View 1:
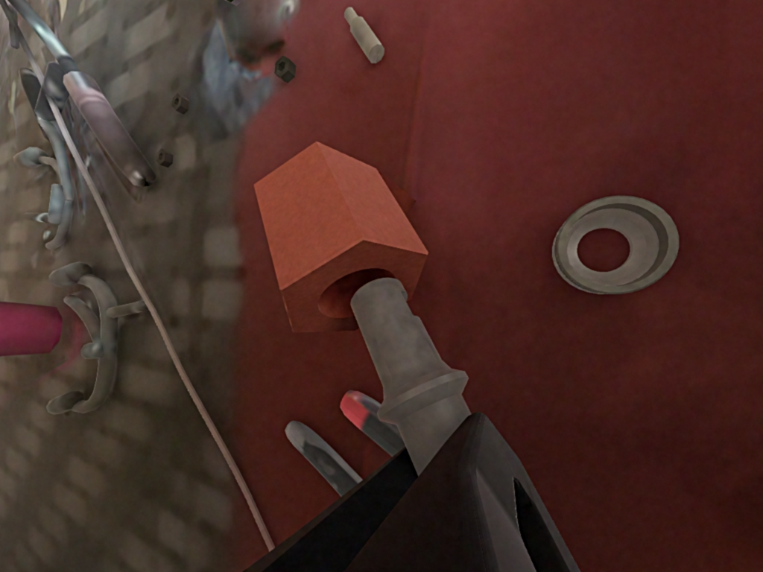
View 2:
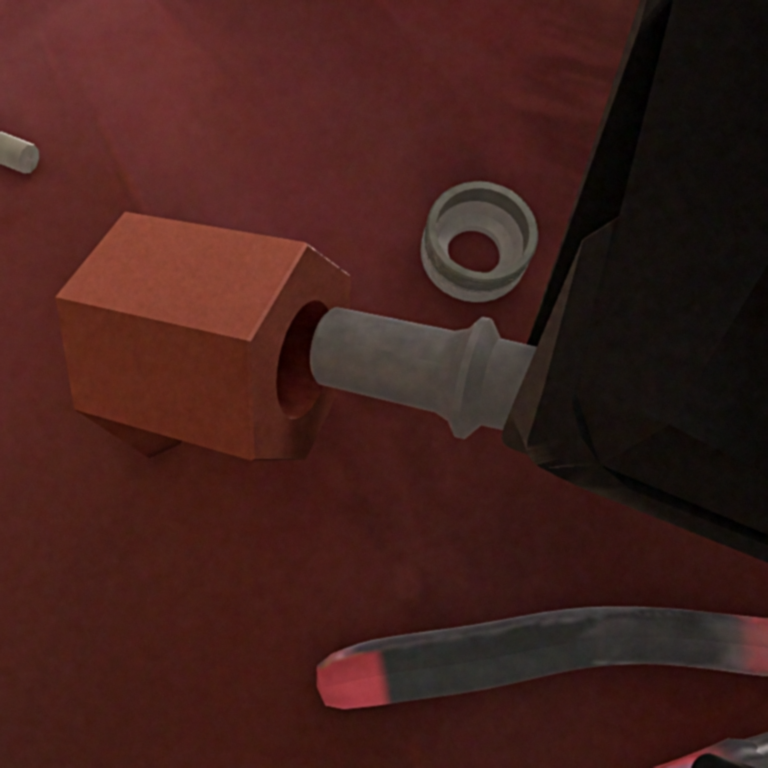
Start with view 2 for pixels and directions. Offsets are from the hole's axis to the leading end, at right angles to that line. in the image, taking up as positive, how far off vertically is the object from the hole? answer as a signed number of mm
+4 mm

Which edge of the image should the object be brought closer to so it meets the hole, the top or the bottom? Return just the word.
bottom

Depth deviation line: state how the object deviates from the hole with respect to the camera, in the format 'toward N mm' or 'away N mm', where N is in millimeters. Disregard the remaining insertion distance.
away 3 mm

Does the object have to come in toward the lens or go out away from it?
in
